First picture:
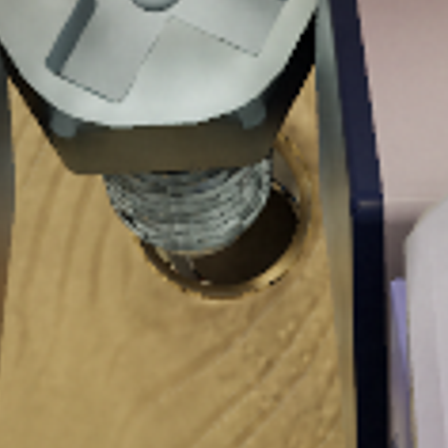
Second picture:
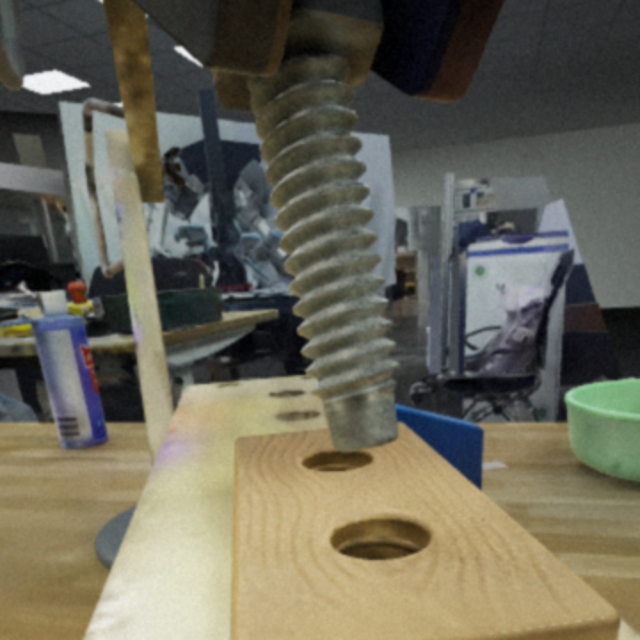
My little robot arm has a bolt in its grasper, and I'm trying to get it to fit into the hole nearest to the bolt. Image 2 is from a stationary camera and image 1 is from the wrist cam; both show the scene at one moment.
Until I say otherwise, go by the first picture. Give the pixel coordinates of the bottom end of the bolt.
(194,199)
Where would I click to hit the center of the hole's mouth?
(220,204)
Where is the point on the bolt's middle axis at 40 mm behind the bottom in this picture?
(162,21)
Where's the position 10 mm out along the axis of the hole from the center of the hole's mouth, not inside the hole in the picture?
(219,197)
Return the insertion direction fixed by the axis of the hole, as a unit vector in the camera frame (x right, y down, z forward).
[0.04, 0.19, 0.98]
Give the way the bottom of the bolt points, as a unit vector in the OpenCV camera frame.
[0.06, 0.38, 0.92]
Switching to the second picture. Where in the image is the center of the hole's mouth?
(379,536)
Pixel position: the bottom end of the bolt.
(366,445)
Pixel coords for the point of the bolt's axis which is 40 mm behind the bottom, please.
(300,89)
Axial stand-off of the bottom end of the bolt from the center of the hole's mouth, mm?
13 mm
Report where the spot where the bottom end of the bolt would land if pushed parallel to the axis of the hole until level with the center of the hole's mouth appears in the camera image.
(370,540)
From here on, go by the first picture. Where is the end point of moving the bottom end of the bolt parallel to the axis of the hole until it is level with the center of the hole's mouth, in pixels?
(197,207)
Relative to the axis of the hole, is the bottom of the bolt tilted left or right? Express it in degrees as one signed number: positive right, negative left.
2
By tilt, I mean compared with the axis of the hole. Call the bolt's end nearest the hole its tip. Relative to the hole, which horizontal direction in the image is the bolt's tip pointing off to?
Right
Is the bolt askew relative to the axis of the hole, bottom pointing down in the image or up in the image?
Down
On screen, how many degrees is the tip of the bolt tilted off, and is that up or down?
12°, down
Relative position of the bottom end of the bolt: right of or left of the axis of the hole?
Left
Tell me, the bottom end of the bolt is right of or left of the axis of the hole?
Left
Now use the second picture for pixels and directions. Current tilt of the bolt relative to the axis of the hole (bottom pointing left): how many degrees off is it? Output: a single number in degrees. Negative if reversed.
-8
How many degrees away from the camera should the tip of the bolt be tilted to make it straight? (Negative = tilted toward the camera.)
8°
